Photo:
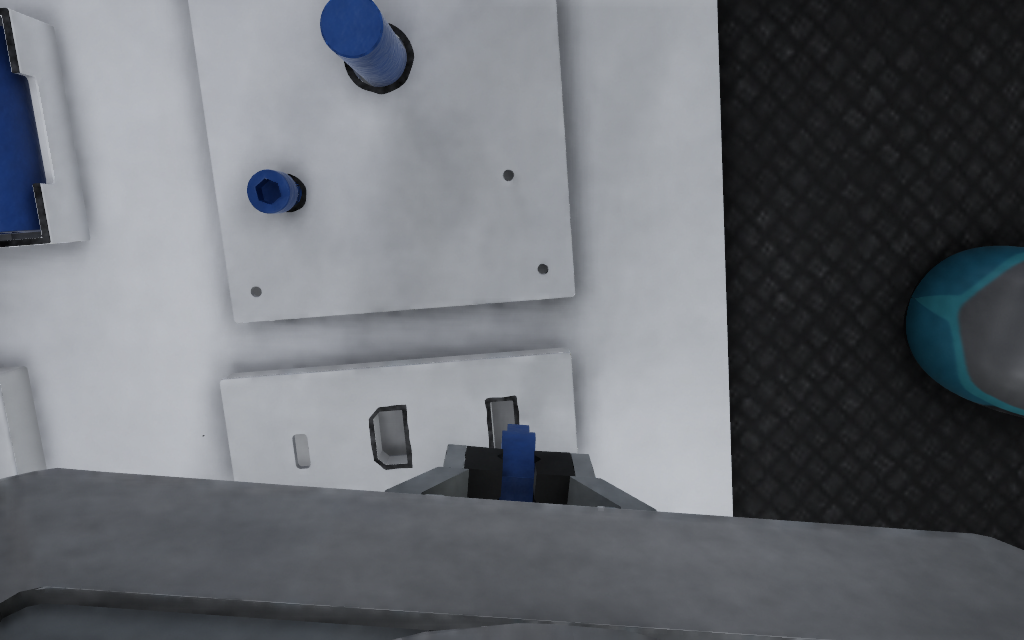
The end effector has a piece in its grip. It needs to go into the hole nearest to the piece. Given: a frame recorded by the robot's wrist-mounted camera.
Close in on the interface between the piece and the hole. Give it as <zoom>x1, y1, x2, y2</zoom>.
<zoom>420, 370, 580, 530</zoom>
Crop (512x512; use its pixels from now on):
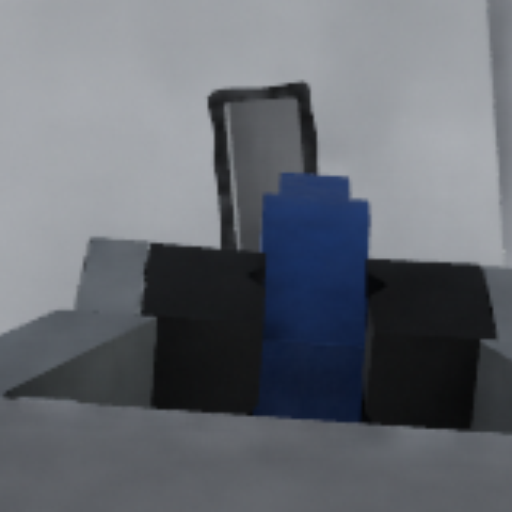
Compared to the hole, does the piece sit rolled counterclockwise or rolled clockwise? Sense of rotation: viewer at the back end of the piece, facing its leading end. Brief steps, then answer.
Across its leading end, its midline runs from [273, 266] to [342, 271]
Matched to the hole, that would run from [273, 271] to [342, 266]
So it's rolled about 8° clockwise
So: Clockwise
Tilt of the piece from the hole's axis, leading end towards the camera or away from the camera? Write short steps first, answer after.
If it were straight, the piece would be seen about 20° from end-on
It's seen about 23° from end-on
Its back end leans 23 - 20 = 3° away from the camera, so its leading end points towards the camera
So: Towards
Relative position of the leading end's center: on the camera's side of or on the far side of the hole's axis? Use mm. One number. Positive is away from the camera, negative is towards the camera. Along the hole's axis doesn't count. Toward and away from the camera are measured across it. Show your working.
Leading end at [307, 268], hole at [268, 192]
Gap along the axis ≈ 25.3 mm
Pushed straight in, it lands at [305, 181]
Its miss has a component of 10.4 px towards the camera
Scale that way ≈ 9.53 px/mm
Offset = 10.4 / 9.53 = 1.1 mm
So: -1.1
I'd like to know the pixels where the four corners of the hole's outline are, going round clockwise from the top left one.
[223, 102], [298, 97], [312, 280], [238, 285]
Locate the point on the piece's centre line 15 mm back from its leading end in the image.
[307, 341]
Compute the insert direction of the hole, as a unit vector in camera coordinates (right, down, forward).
[0.00, -0.16, 0.99]
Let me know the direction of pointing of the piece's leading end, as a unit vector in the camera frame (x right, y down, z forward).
[0.01, -0.22, 0.98]
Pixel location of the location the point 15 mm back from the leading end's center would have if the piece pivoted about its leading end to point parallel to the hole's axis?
[309, 331]
